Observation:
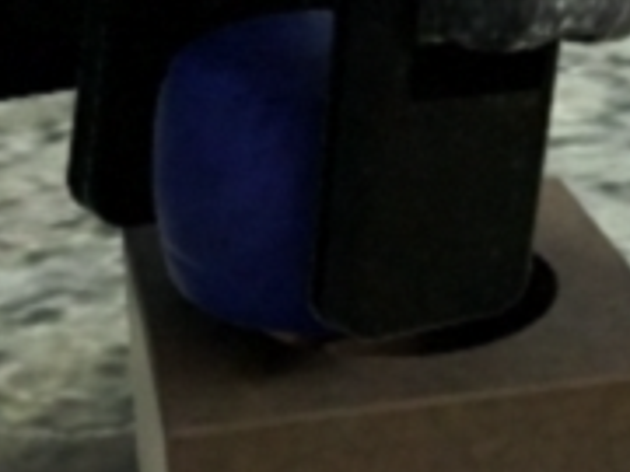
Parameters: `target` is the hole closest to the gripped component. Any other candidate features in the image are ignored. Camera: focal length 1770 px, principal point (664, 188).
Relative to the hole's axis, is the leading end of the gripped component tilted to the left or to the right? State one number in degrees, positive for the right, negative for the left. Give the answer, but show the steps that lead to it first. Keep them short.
Leading end at (328, 270)
20 mm back along its center line: (322, 77)
If it were straight, that would be at (323, 76)
The difference has a component of 1.7 px to the left
At about 10.89 px/mm, that's 1.7 / 10.89 = 0.2 mm
Its tail end leans asin(0.2 / 20) = 1° that way, so its leading end points to the right
Answer: 1
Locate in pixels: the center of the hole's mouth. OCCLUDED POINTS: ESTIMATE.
(397, 283)
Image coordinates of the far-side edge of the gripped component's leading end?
(330, 209)
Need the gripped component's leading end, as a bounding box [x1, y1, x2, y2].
[171, 209, 480, 341]
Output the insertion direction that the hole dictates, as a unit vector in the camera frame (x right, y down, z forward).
[-0.05, 0.93, 0.37]
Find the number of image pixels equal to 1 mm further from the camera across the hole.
4.2
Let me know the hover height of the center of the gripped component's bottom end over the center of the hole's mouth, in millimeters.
2.7
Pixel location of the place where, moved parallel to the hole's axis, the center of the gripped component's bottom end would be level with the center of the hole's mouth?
(329, 295)
